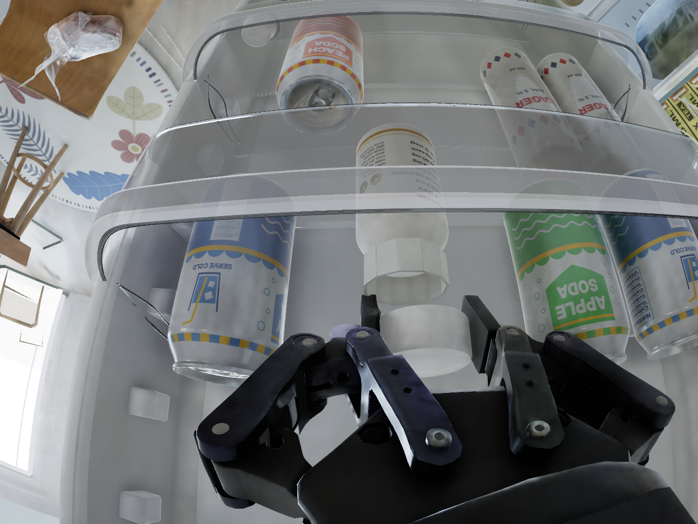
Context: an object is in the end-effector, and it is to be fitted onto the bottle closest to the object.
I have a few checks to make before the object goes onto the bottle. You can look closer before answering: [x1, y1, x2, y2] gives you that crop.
[320, 200, 500, 380]
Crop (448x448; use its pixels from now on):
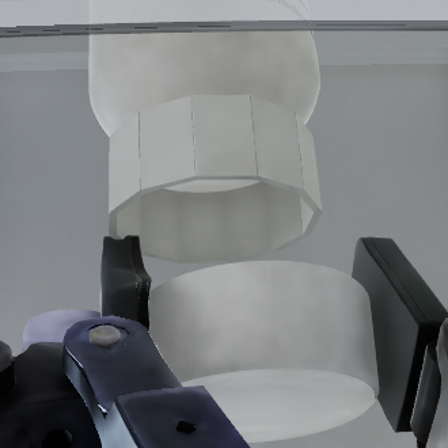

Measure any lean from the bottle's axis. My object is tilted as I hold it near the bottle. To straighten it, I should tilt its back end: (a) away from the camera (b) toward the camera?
a

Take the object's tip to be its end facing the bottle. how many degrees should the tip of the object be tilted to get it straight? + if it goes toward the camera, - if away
+6°
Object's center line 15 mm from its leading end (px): (255, 391)
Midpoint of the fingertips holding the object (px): (242, 282)
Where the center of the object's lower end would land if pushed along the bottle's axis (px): (247, 251)
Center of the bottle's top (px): (214, 224)

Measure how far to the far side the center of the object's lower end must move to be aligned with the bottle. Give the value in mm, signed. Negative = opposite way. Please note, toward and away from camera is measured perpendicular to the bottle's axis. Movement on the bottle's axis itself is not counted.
-13.8
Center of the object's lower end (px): (250, 315)

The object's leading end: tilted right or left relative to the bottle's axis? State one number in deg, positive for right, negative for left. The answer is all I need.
-1

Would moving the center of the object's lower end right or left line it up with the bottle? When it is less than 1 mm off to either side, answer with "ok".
Left

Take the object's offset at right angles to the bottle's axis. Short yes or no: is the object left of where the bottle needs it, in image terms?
No
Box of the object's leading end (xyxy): [131, 259, 369, 358]
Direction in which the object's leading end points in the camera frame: [0.03, -0.82, 0.57]
